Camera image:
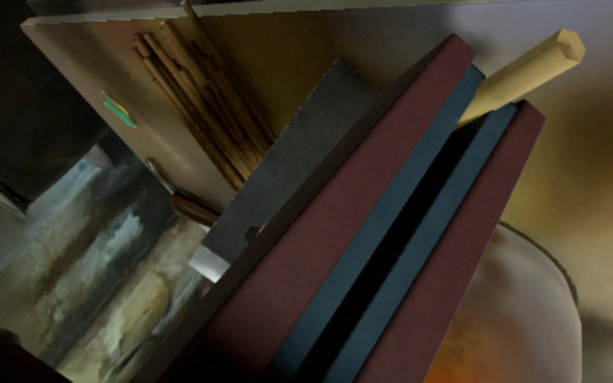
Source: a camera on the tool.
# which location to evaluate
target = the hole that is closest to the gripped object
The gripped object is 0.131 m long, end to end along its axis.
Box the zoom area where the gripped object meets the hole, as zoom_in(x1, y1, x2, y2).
zoom_in(210, 180, 330, 300)
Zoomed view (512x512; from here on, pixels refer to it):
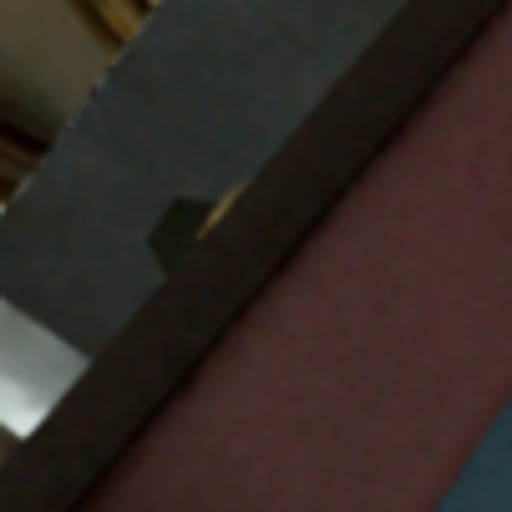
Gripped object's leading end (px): (206, 237)
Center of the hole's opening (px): (202, 247)
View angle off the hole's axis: 15.4°
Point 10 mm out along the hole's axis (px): (227, 225)
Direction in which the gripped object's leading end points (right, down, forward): [-0.35, 0.24, 0.91]
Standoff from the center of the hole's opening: 5.4 mm
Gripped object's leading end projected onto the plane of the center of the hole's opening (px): (193, 248)
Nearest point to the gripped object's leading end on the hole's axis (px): (215, 236)
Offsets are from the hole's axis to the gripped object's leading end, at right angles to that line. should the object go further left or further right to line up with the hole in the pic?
further right
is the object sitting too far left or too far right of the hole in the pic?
too far left
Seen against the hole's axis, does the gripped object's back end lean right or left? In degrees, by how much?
Can't tell exactly from this view: probably between 12.0° left and 76.0° right. A closer look or another angle would help.
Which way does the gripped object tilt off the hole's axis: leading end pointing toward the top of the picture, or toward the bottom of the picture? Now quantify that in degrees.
Can't tell exactly from this view: probably between 73.0° up and 16.0° down. I'd look again from closer, or from another side.
